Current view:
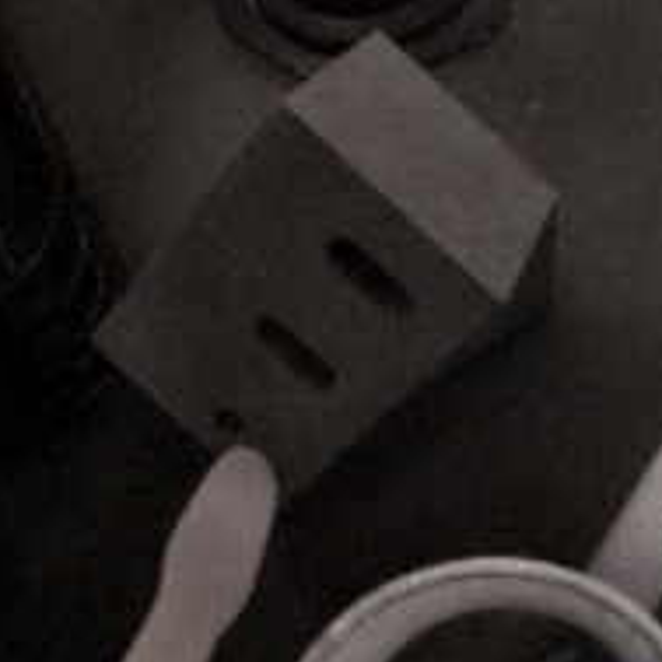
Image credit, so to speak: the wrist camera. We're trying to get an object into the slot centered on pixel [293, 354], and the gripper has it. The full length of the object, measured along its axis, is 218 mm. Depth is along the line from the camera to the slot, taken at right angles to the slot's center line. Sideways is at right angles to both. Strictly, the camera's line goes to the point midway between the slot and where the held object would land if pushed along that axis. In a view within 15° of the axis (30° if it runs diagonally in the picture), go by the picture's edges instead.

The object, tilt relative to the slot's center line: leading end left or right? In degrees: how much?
left, 3 deg
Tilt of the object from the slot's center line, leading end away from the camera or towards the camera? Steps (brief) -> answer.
If it were straight, the object would be seen about 41° from end-on
It's seen about 18° from end-on
Its back end leans 41 - 18 = 23° towards the camera, so its leading end points away from the camera
Answer: away
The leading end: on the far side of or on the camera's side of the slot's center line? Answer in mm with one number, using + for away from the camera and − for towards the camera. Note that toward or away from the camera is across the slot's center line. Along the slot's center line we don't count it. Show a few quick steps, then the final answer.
Leading end at (257, 457), slot at (293, 354)
Gap along the axis ≈ 11.4 mm
Pushed straight in, it lands at (278, 428)
Its miss has a component of 68.3 px away from the camera
Scale that way ≈ 3.89 px/mm
Offset = 68.3 / 3.89 = 17.6 mm
Answer: 17.6
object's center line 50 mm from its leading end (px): (221, 543)
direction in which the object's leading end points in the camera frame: [0.02, -0.06, 1.00]
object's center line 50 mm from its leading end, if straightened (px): (145, 611)
